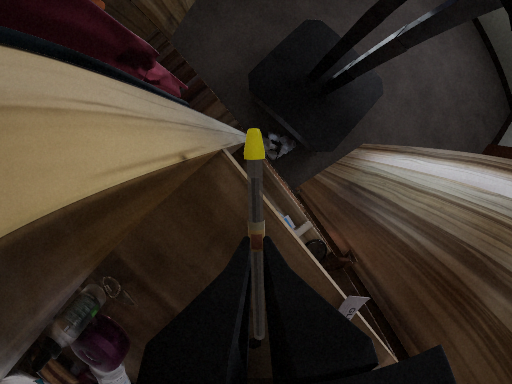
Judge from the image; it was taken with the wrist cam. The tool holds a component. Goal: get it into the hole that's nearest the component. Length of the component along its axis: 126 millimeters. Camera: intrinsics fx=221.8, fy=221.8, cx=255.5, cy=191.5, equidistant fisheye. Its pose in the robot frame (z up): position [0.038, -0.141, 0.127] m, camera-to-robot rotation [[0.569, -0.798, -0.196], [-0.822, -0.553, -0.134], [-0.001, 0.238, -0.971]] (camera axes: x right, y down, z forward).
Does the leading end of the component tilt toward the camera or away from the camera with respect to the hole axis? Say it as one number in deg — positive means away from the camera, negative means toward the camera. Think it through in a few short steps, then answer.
If it were straight, the component would be seen about 39° from end-on
It's seen about 39° from end-on
Its back end leans 39 - 39 = 0°
So: 0
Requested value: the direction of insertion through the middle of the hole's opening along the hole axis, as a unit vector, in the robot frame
[-0.80, -0.60, 0.00]
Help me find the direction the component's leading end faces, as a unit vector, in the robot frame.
[-0.81, -0.59, 0.00]
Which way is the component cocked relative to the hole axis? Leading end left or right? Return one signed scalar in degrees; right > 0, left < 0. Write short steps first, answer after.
Leading end at [259, 336]
50 mm back along its center line: [257, 278]
If it were straight, that would be at [256, 278]
The difference has a component of 1.6 px right
At about 1.88 px/mm, that's 1.6 / 1.88 = 0.9 mm
Its back end leans asin(0.9 / 50) = 1° that way, so its leading end points left
So: -1
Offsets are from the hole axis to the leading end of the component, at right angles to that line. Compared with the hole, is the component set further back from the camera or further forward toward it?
Further back
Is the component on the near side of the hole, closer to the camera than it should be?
No
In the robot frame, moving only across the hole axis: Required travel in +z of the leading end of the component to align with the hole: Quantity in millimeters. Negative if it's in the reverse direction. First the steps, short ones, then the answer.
Move right ≈ -4.0 mm, along [0.60, -0.80, -0.05]
Move away from the camera ≈ -4.5 mm, along [-0.03, 0.04, -1.00]
z: -4.0 × -0.05 + -4.5 × -1.0 = 4.7 mm
So: 4.7
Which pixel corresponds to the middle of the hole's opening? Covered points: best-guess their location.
[253, 343]
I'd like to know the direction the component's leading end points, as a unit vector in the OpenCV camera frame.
[0.03, 0.97, 0.24]
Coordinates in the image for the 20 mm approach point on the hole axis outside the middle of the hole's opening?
[252, 323]
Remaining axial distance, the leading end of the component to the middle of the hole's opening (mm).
1.2 mm
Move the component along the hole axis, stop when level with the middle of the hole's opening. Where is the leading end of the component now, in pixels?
[259, 337]
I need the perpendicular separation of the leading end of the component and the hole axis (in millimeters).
6.0 mm
